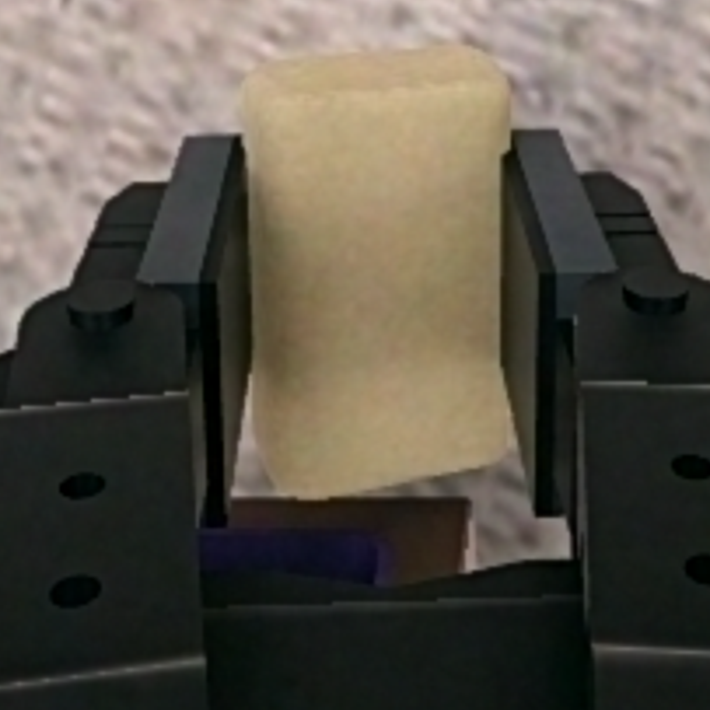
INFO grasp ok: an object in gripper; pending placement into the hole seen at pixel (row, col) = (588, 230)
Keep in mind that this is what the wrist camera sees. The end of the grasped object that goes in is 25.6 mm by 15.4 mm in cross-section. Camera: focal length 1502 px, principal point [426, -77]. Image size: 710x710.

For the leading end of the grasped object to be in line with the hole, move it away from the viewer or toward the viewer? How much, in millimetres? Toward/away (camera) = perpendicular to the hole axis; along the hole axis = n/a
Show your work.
Leading end at [380, 450], hole at [230, 588]
Gap along the axis ≈ 6.2 mm
Pushed straight in, it lands at [384, 504]
Its miss has a component of 63.5 px away from the viewer
Scale that way ≈ 5.86 px/mm
Offset = 63.5 / 5.86 = 10.8 mm
Answer: Toward, 10.8 mm
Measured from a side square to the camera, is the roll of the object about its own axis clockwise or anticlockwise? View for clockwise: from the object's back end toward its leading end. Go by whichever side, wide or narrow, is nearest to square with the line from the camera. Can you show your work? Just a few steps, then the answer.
Across its leading end, its midline runs from [261, 471] to [494, 430]
Square to the camera, that would run from [259, 453] to [501, 447]
So it's rolled about 16° anticlockwise
Answer: Anticlockwise
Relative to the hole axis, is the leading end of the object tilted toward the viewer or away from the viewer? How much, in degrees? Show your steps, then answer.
If it were straight, the object would be seen about 60° from end-on
It's seen about 58° from end-on
Its back end leans 60 - 58 = 2° toward the viewer, so its leading end points away from the viewer
Answer: Away, 2 degrees
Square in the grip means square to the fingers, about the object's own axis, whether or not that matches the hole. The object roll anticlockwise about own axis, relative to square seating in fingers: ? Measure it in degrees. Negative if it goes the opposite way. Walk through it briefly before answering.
Across its leading end, its midline runs from [261, 471] to [494, 430]
Square in the fingers, that would run from [259, 454] to [501, 446]
So it's rolled about 15° anticlockwise
Answer: +15
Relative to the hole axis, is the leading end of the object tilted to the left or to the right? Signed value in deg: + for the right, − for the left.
-3
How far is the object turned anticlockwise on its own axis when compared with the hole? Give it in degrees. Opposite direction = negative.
+23
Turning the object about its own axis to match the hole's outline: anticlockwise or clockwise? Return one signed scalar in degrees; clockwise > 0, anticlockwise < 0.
+23
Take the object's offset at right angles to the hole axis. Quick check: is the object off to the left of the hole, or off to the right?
It's off to the right.
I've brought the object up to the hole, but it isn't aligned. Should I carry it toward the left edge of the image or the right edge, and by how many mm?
The left edge, 16.1 mm
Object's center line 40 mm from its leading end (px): [377, 85]
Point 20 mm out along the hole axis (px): [212, 399]
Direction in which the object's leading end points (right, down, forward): [0.00, 0.98, 0.22]
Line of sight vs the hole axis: 56 degrees
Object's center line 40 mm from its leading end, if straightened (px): [353, 83]
